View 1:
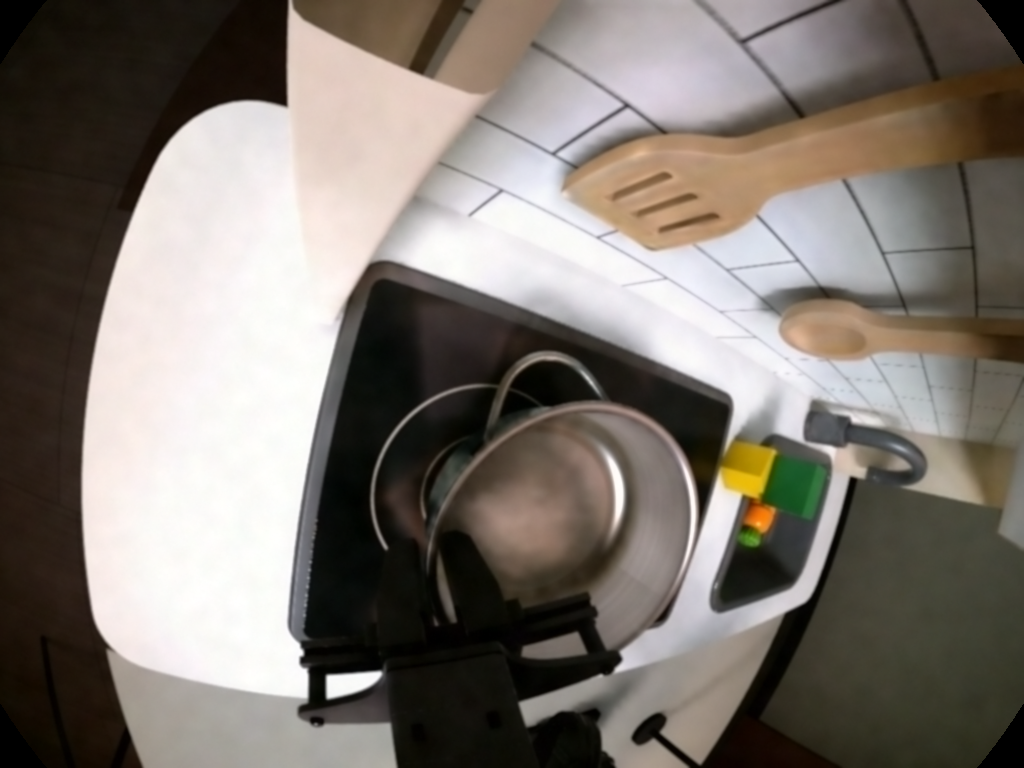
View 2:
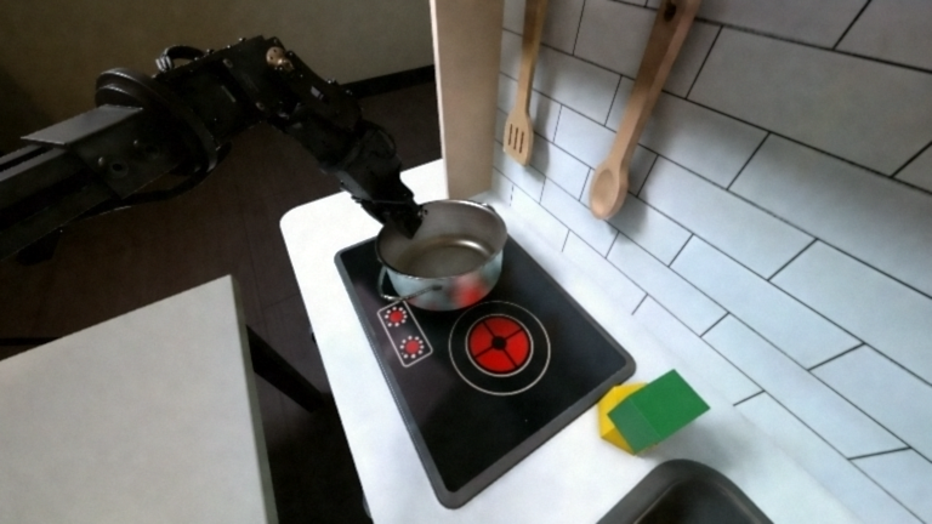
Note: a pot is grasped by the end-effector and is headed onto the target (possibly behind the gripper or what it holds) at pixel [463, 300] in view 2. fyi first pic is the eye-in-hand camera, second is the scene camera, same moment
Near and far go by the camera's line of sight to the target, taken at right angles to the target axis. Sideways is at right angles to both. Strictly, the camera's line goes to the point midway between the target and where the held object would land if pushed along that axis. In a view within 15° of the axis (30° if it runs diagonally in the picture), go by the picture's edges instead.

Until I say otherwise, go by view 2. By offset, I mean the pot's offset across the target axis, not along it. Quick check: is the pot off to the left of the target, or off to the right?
It's off to the left.
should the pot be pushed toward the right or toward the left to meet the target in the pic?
toward the right
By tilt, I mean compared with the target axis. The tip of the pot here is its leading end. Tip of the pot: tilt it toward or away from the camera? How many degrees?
Away, 8°
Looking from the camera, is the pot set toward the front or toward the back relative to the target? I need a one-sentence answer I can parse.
It is set toward the back.
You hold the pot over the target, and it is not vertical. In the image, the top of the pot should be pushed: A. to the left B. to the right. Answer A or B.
B
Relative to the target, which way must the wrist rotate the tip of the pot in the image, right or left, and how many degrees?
Left, 3 degrees
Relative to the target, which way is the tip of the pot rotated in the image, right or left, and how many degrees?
Right, 3 degrees
